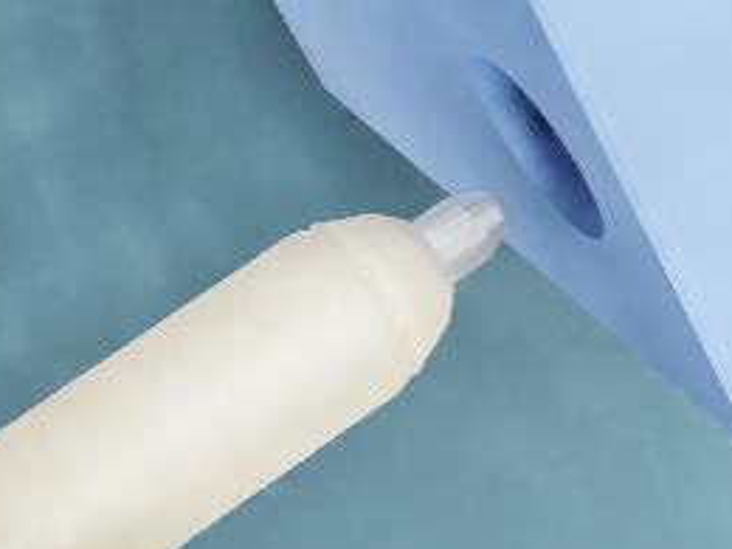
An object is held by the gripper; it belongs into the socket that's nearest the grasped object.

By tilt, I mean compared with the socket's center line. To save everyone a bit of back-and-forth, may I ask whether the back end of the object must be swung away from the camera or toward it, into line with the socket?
Away
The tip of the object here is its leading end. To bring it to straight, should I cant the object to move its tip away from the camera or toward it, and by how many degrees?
Tip toward the camera, 11°
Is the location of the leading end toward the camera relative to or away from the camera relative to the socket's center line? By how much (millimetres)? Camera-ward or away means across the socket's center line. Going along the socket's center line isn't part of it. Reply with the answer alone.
toward, 0.2 mm
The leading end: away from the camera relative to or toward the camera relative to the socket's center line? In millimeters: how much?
toward, 0.2 mm
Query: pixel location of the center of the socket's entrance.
(535, 147)
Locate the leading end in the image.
(495, 209)
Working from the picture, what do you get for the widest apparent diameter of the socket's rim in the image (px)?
223 px
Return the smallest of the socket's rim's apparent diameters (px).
47 px
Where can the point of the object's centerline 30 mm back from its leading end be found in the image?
(137, 455)
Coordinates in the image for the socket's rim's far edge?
(517, 160)
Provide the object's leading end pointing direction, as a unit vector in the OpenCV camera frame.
[0.82, -0.54, 0.19]
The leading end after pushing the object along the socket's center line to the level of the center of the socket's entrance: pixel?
(552, 170)
